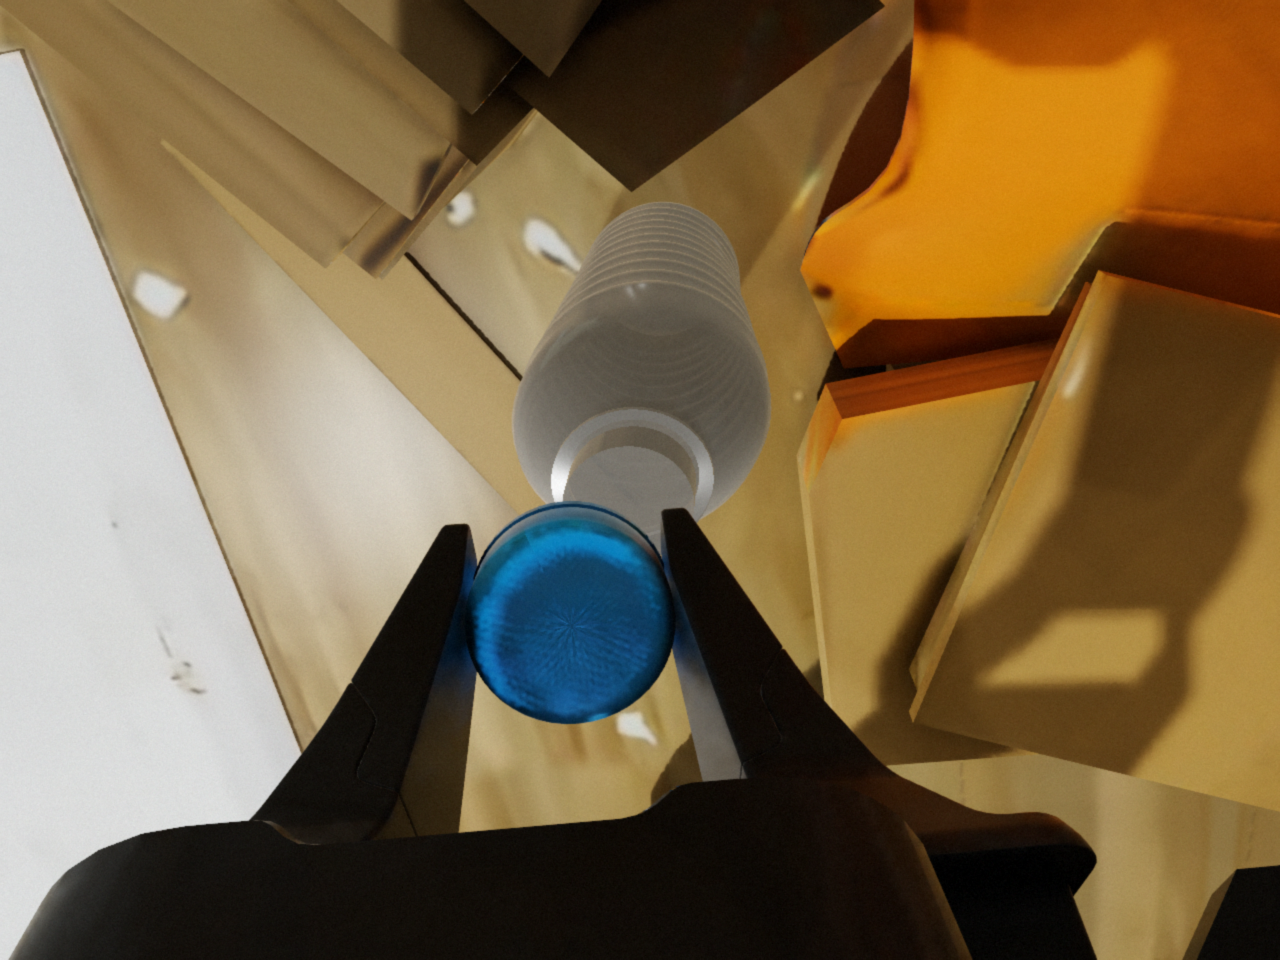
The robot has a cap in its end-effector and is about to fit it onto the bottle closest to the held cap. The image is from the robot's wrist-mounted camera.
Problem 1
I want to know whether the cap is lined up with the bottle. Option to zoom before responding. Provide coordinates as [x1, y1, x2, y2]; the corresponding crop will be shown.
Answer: [400, 310, 860, 770]
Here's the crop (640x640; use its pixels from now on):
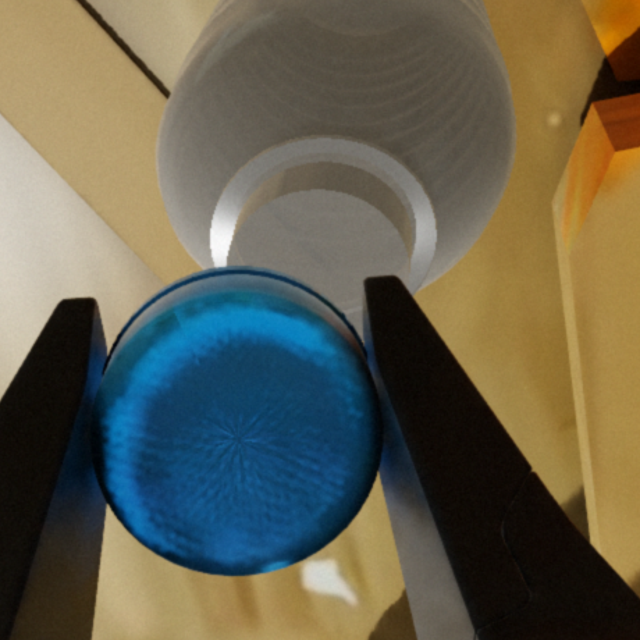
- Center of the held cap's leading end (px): x=239, y=401
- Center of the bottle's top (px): x=318, y=272
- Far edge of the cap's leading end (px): x=230, y=534
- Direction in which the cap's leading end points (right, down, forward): [-0.07, -0.13, 0.99]

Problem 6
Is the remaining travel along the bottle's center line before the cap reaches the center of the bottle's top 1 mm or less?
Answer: No
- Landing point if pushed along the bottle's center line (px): x=258, y=251
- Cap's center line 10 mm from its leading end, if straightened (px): x=232, y=451

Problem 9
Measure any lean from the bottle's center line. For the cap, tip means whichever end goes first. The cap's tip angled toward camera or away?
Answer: away

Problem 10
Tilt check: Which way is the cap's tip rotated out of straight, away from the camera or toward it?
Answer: The tip is rotated 19° away from the camera.

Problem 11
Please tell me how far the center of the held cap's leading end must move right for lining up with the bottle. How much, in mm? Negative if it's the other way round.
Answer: 8.7

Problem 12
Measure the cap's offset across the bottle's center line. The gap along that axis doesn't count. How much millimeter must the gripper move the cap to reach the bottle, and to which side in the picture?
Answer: 8.7 mm to the right

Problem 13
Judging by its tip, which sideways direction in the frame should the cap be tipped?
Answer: Right

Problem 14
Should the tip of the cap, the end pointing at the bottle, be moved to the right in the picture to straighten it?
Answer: Yes

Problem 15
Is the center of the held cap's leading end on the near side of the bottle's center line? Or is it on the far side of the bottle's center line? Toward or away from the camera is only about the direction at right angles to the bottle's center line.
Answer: Near side

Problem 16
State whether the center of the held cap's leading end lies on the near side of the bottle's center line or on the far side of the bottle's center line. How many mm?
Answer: 2.6 mm to the near side
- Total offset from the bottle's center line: 9.1 mm
